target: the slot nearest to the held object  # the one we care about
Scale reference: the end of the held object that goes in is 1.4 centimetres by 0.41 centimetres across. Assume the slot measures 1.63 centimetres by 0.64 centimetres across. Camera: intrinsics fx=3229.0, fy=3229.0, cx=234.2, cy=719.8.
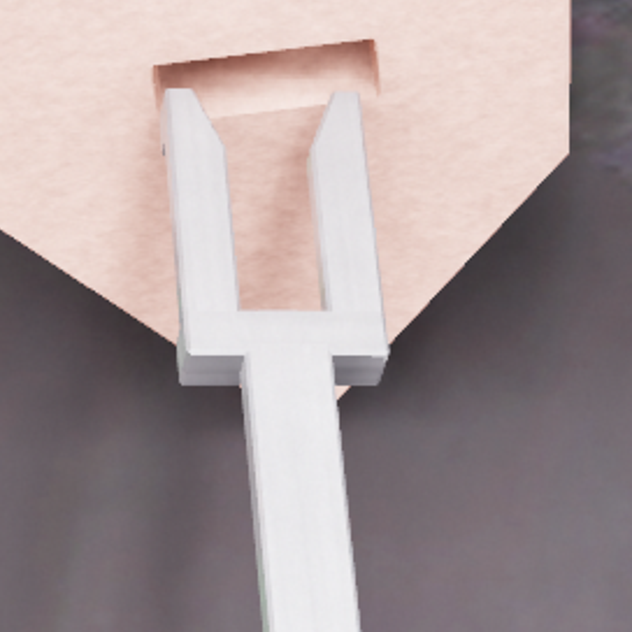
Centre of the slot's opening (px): (266, 81)
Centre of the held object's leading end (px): (259, 104)
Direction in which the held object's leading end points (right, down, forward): [-0.08, -0.90, 0.42]
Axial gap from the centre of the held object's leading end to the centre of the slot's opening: 2 mm
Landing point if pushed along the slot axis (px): (256, 80)
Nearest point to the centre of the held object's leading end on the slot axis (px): (269, 105)
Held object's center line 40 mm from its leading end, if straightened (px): (311, 576)
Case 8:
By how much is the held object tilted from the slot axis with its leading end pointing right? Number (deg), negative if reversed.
1
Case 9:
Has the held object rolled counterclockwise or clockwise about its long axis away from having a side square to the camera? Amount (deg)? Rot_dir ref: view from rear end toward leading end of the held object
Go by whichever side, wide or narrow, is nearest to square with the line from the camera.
Clockwise, 11 degrees
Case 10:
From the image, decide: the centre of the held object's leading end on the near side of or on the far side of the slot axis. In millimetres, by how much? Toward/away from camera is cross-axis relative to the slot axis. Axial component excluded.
0 mm
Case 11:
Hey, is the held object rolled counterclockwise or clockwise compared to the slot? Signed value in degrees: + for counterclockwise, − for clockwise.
-12
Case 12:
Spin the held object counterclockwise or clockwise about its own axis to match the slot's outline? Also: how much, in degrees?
Counterclockwise, 12 degrees
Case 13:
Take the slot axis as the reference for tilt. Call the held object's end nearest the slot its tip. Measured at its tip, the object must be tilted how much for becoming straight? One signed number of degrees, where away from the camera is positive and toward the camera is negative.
+5°
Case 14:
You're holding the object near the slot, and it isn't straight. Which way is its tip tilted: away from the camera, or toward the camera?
toward
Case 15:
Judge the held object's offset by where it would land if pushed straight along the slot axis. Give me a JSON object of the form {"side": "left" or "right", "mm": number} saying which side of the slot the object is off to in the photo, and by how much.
{"side": "left", "mm": 1}
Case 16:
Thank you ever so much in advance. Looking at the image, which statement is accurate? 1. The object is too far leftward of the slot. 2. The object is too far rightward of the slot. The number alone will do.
1
